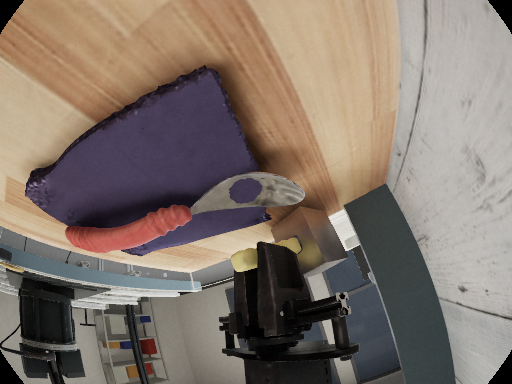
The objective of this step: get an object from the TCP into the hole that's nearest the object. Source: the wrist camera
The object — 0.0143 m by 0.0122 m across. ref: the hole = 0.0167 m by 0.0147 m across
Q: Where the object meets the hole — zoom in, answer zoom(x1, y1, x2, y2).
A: zoom(220, 190, 320, 290)
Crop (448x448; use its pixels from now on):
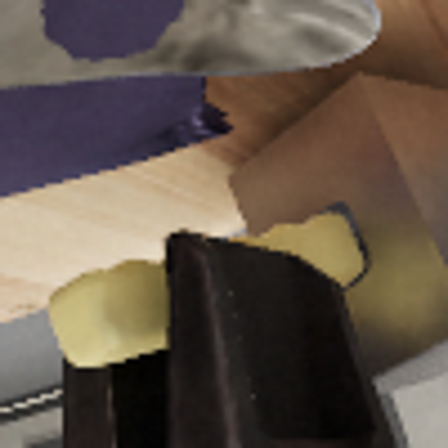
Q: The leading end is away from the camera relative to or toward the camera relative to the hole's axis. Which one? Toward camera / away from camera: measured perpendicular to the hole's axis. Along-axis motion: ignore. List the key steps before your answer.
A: Leading end at [331, 255], hole at [326, 255]
Gap along the axis ≈ 1.7 mm
Pushed straight in, it lands at [337, 255]
Its miss has a component of 11.3 px toward the camera
Scale that way ≈ 4.68 px/mm
Offset = 11.3 / 4.68 = 2.4 mm
Answer: Toward
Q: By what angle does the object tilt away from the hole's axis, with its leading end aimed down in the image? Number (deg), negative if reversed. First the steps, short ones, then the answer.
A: Leading end at [331, 255]
50 mm back along its center line: [101, 314]
If it were straight, that would be at [93, 262]
The difference has a component of 52.0 px down in the image
At about 7.64 px/mm, that's 52.0 / 7.64 = 6.8 mm
Its tail end leans asin(6.8 / 50) = 8° that way, so its leading end points up in the image
Answer: -8
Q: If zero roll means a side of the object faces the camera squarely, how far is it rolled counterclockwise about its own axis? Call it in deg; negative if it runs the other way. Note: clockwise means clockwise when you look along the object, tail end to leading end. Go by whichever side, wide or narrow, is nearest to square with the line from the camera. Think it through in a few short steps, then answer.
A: Across its leading end, its midline runs from [317, 226] to [345, 284]
Square to the camera, that would run from [322, 223] to [339, 287]
So it's rolled about 13° counterclockwise
Answer: 13
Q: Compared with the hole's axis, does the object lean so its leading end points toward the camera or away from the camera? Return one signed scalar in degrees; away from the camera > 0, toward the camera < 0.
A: 1
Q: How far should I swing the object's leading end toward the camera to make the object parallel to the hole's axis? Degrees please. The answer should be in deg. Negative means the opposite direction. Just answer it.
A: 1
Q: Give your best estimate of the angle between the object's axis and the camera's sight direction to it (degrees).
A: 37
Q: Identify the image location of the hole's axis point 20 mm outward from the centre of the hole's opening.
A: [246, 259]
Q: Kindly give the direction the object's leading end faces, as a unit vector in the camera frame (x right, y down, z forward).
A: [0.72, 0.04, 0.69]
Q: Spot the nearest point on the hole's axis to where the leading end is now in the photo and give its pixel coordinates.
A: [319, 256]
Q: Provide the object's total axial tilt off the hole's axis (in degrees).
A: 8
